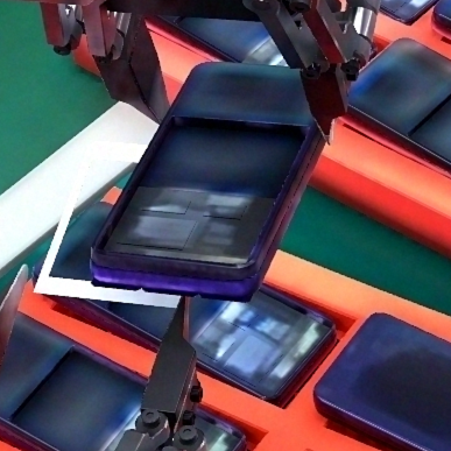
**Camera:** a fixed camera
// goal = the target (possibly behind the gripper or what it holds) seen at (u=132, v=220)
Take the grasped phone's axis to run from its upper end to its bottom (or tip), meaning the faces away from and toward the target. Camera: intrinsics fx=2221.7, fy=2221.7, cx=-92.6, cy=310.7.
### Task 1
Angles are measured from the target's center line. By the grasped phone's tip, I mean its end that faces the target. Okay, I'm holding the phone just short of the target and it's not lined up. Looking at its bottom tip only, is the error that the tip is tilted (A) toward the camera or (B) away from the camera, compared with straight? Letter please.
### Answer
A
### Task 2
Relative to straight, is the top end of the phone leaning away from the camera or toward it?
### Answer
It leans 13 degrees away from the camera.
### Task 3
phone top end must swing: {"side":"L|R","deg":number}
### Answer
{"side":"L","deg":4}
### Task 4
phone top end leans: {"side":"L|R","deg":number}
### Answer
{"side":"R","deg":4}
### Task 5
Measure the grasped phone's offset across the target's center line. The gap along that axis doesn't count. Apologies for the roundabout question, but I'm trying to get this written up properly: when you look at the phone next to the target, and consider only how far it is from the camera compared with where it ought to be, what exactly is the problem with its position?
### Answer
It's too close to the camera
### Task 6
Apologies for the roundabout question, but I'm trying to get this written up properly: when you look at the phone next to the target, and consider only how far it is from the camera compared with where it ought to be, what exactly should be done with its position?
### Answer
Move it farther from the camera
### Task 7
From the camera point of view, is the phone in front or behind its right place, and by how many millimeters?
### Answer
In front, 8 mm
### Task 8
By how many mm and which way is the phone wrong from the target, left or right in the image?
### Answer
31 mm right
